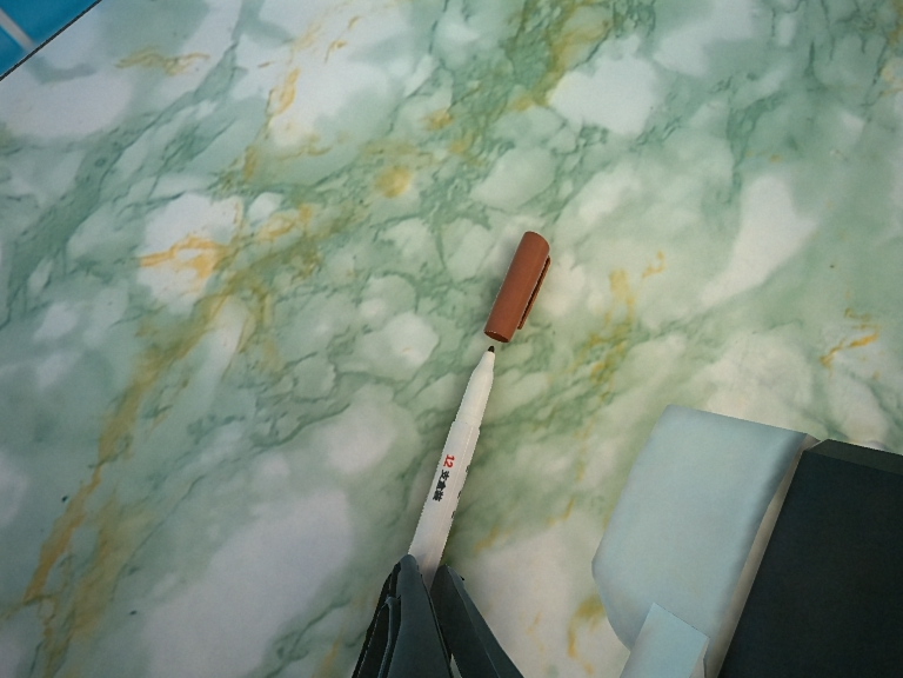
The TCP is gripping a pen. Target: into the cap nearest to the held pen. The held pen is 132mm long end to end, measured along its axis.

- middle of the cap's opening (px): (496, 336)
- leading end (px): (492, 345)
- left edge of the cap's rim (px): (484, 331)
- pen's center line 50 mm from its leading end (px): (450, 475)
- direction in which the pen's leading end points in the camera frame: [0.32, -0.86, 0.39]
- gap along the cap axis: 2.5 mm
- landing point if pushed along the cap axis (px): (495, 339)
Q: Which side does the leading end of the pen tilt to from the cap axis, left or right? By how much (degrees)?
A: left, 4.7°
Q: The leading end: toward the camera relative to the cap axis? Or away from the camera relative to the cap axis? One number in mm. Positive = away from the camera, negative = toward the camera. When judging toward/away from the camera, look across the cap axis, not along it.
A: 4.9
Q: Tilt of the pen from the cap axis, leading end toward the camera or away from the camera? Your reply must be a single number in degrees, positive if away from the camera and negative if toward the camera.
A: 10.9
